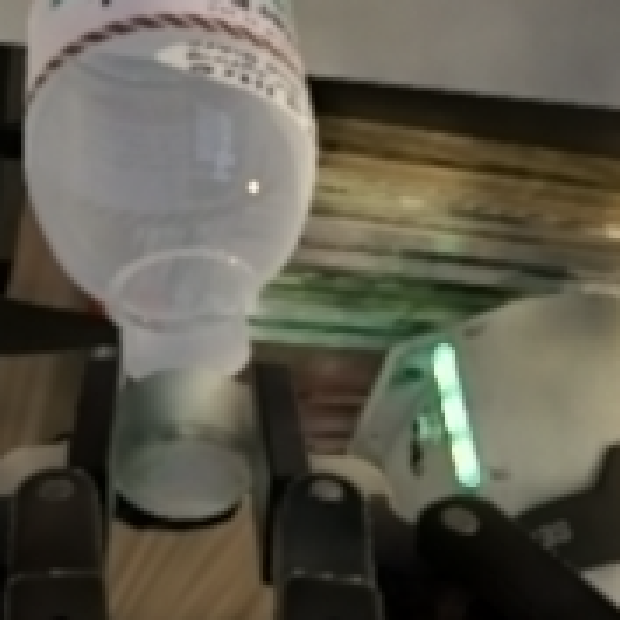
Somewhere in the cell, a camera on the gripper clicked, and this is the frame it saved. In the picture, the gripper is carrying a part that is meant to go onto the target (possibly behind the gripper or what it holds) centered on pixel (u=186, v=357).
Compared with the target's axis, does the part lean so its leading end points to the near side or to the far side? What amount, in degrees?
far side, 13°
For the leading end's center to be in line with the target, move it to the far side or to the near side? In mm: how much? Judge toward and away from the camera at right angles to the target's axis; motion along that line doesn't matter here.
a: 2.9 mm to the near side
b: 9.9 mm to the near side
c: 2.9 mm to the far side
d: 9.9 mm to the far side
b
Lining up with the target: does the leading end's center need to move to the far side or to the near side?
near side
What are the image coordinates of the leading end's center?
[187, 416]
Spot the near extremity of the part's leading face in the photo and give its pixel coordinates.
[185, 367]
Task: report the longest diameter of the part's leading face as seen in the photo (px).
143 px
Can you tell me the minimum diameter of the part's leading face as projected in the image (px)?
93 px
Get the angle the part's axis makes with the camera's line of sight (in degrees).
50°
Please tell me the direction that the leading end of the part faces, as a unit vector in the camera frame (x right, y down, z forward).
[-0.02, -0.62, 0.79]
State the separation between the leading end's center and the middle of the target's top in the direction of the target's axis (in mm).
6.8 mm
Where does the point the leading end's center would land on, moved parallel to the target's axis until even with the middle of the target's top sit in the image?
[185, 384]
